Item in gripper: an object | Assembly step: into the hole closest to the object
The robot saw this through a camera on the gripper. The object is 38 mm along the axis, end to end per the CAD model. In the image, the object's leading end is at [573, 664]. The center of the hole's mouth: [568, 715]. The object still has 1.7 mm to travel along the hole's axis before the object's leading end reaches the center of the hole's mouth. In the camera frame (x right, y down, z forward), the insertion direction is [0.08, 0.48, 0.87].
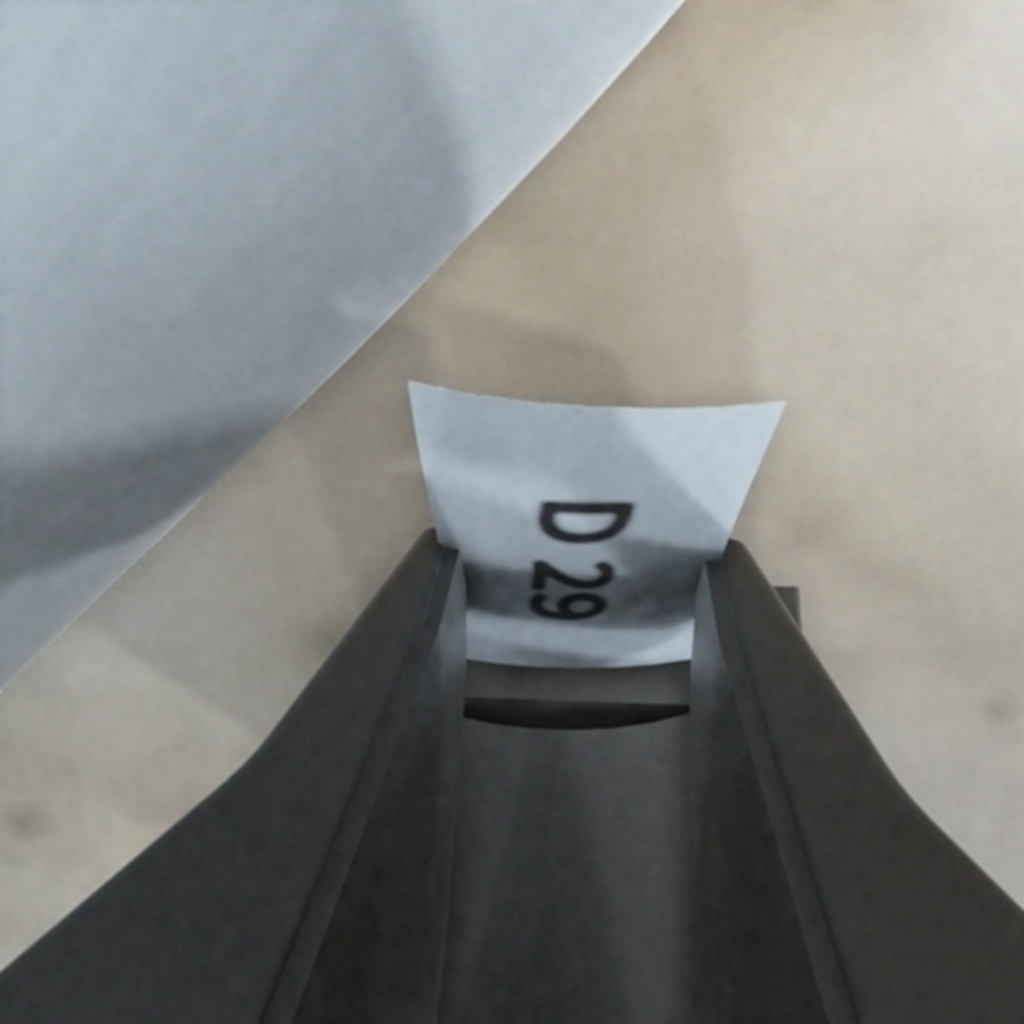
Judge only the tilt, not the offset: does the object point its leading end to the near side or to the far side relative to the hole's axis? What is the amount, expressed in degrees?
far side, 1 deg

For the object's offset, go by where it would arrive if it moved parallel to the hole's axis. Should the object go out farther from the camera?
No

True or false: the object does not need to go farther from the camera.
True

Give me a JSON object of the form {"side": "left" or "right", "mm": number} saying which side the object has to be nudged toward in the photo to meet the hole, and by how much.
{"side": "left", "mm": 0.9}

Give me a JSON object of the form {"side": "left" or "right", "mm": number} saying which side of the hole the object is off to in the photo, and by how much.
{"side": "right", "mm": 0.9}

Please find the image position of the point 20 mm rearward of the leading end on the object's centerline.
[586, 552]

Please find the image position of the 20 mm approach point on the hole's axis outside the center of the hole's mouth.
[555, 610]

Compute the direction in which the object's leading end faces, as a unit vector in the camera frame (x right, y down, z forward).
[0.01, 0.47, 0.88]

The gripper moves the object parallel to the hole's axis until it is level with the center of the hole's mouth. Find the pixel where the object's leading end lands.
[574, 672]

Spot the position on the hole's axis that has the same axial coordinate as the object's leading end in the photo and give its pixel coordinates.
[567, 707]
